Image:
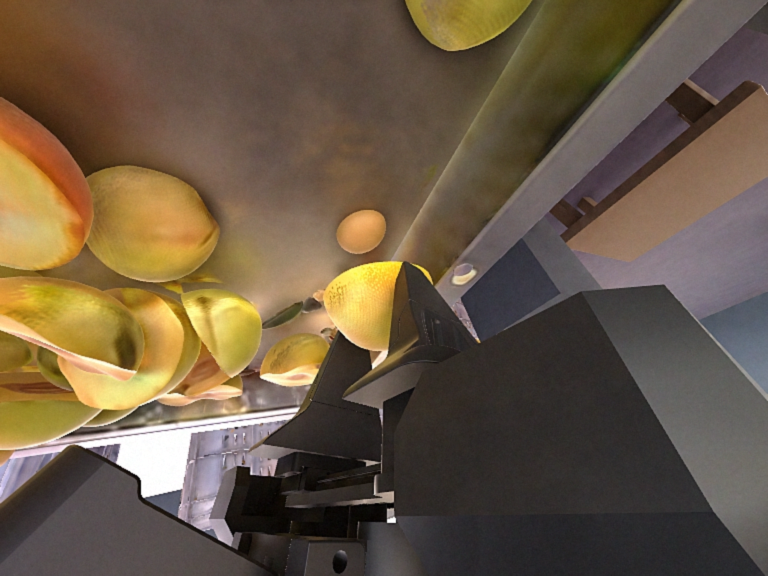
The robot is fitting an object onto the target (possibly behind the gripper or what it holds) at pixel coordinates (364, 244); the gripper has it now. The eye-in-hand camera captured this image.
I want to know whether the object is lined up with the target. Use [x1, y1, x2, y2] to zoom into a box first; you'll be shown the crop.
[310, 190, 470, 350]
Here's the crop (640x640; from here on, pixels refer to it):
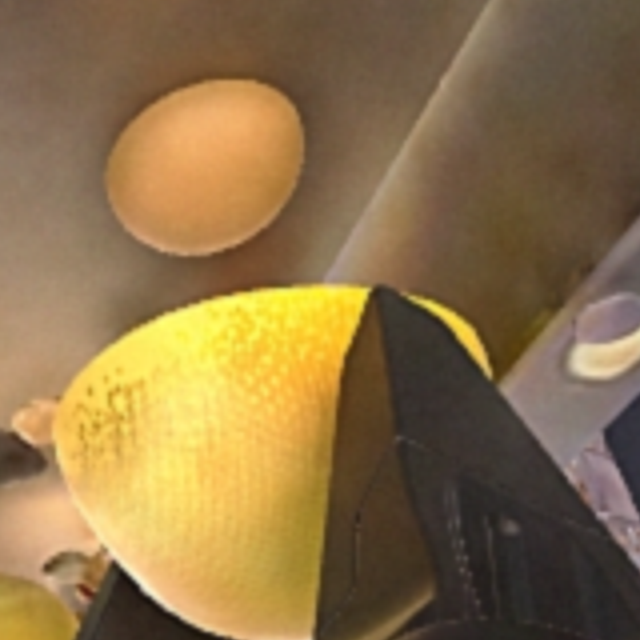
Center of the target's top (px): (218, 218)
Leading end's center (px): (282, 410)
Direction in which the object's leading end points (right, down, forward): [-0.24, -0.84, 0.49]
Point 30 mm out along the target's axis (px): (259, 380)
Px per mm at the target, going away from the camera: 4.6
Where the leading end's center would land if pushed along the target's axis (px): (232, 221)
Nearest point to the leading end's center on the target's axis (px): (266, 408)
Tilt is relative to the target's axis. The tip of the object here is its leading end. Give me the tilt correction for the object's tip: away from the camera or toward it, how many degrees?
Away from the camera, 4°
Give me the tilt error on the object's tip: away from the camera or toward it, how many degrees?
Toward the camera, 4°
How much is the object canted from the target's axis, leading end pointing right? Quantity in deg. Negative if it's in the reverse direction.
-1
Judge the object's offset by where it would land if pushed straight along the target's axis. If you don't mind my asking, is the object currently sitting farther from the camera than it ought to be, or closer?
farther
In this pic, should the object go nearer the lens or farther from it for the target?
Nearer
